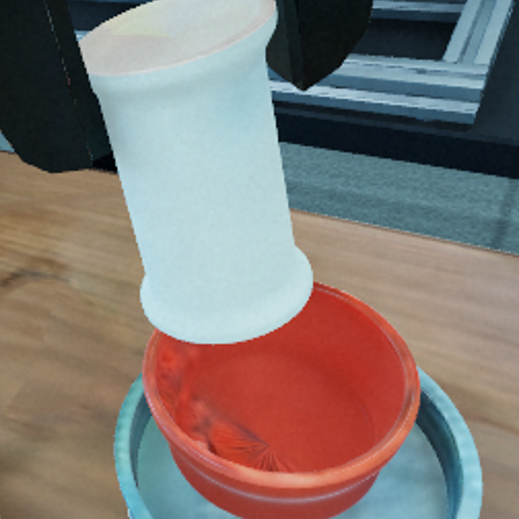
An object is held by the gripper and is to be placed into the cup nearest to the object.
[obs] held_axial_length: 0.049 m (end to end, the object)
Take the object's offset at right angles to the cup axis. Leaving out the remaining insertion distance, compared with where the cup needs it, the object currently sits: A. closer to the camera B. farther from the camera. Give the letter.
B
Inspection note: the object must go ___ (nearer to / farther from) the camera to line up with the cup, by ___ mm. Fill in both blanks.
Nearer to, 5.1 mm
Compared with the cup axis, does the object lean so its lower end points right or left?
right
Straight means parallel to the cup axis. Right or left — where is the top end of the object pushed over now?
It is pushed over to the left.
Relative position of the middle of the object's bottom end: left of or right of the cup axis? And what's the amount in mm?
left, 8.5 mm
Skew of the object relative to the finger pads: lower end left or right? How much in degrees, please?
left, 3.1°
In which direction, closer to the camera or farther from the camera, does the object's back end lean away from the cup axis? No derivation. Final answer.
farther
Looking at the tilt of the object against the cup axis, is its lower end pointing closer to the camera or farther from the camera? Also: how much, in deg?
closer, 7.9°
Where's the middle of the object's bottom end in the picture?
(224, 289)
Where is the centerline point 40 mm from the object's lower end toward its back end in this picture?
(180, 84)
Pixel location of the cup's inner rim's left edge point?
(154, 359)
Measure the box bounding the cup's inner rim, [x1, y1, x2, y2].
[154, 281, 405, 470]
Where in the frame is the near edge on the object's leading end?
(219, 346)
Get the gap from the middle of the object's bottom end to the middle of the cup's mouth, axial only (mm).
14.7 mm
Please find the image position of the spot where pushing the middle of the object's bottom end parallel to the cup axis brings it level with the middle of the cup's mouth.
(225, 342)
